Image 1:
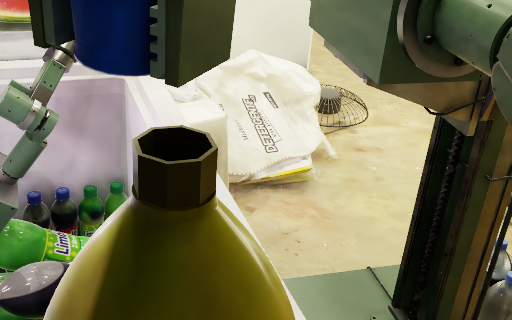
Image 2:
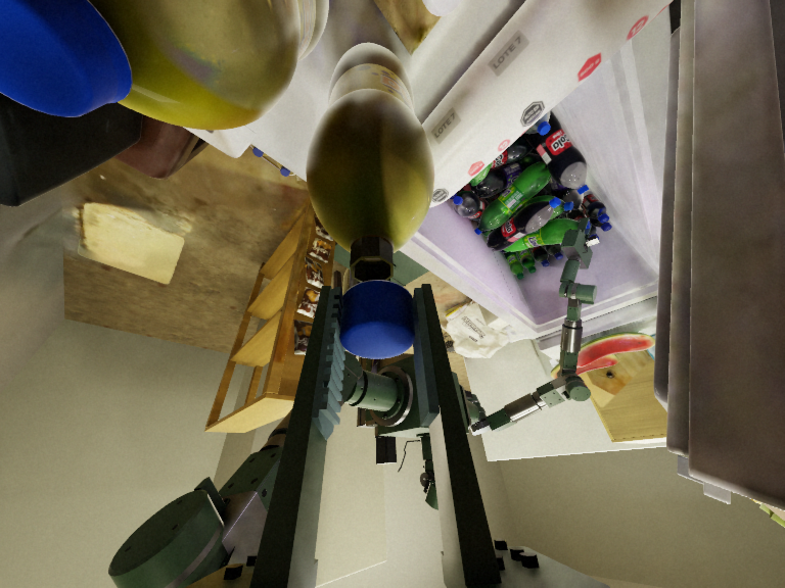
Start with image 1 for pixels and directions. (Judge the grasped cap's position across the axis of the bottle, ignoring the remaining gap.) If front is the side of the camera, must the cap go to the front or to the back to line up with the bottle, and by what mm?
To the back, 8.9 mm.
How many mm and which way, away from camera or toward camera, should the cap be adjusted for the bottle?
8.9 mm away from the camera.
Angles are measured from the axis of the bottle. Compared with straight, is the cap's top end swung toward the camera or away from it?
The top end is swung toward the camera.
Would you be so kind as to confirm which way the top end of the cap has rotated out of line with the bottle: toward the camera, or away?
Toward
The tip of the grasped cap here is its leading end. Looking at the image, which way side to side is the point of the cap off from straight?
Right
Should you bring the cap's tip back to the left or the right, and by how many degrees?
The left, 3°
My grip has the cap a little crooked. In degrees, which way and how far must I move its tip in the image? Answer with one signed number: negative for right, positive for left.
3°
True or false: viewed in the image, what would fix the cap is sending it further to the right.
True
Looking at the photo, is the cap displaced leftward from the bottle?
Yes
